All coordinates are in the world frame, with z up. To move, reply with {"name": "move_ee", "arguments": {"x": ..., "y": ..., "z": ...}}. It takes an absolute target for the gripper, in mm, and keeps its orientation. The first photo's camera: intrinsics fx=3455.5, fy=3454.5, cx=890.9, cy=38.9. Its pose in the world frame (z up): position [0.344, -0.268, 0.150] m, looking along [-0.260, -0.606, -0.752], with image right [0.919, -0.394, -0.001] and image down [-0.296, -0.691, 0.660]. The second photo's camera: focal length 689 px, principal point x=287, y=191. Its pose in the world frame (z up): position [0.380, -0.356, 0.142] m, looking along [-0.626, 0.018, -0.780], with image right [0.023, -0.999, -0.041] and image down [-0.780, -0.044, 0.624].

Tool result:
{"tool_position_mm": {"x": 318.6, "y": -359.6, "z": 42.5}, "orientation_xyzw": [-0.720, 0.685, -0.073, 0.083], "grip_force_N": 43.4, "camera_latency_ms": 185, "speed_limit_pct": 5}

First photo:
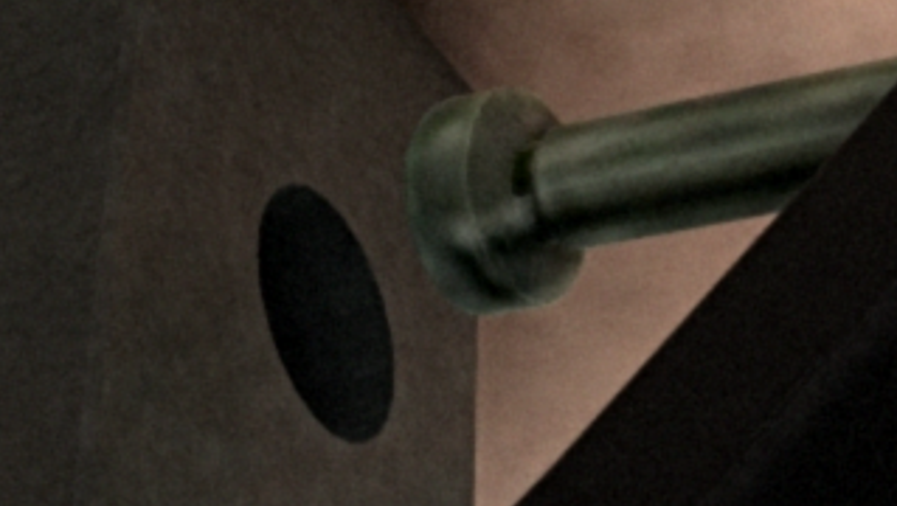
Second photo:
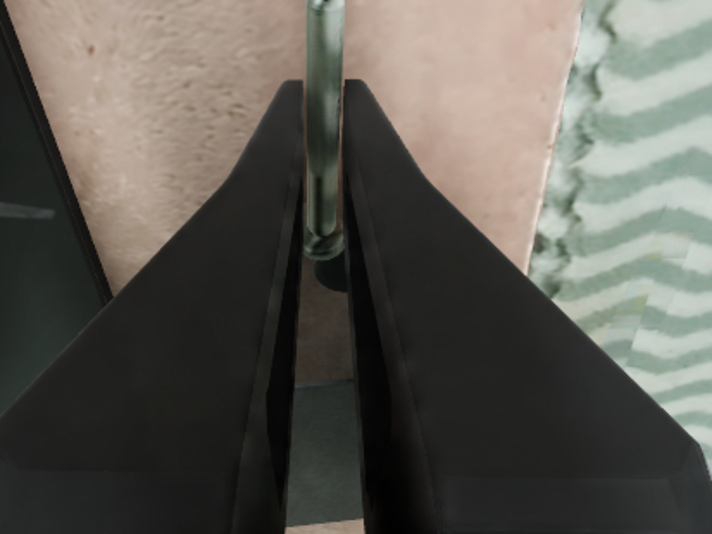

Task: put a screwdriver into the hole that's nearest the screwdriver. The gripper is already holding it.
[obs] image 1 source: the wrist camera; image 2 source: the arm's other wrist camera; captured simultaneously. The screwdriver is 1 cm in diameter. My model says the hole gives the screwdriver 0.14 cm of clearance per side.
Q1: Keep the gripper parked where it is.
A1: {"name": "move_ee", "arguments": {"x": 318.6, "y": -359.6, "z": 42.5}}
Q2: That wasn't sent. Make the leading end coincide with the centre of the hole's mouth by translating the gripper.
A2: {"name": "move_ee", "arguments": {"x": 308.7, "y": -365.0, "z": 40.5}}
